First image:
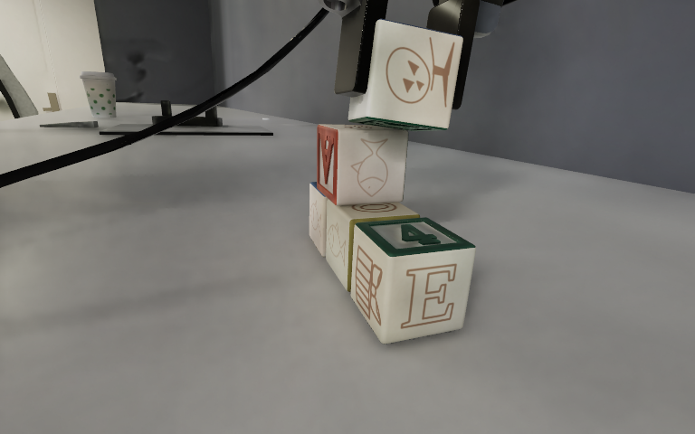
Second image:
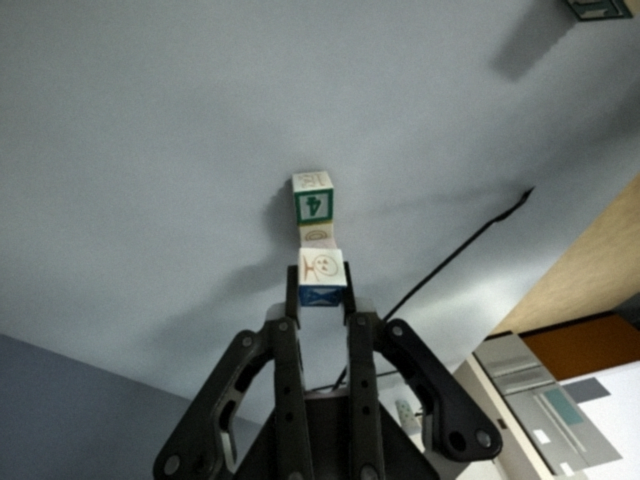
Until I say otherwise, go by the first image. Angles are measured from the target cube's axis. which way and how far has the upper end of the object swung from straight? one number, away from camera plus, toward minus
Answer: +7°
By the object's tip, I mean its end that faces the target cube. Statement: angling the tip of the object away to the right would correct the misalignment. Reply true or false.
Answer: true
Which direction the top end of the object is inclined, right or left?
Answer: It is inclined to the right.
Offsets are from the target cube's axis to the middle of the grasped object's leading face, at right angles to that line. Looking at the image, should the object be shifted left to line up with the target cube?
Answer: Yes
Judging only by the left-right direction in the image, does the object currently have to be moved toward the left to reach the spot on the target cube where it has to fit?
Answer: Yes
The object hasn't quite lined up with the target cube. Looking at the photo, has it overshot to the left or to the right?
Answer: It has overshot to the right.
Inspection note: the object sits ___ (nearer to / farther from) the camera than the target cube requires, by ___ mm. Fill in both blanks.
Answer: Farther from, 2.0 mm
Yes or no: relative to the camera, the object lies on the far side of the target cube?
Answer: Yes
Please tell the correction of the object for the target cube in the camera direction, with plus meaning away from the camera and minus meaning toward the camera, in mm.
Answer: -2.0 mm
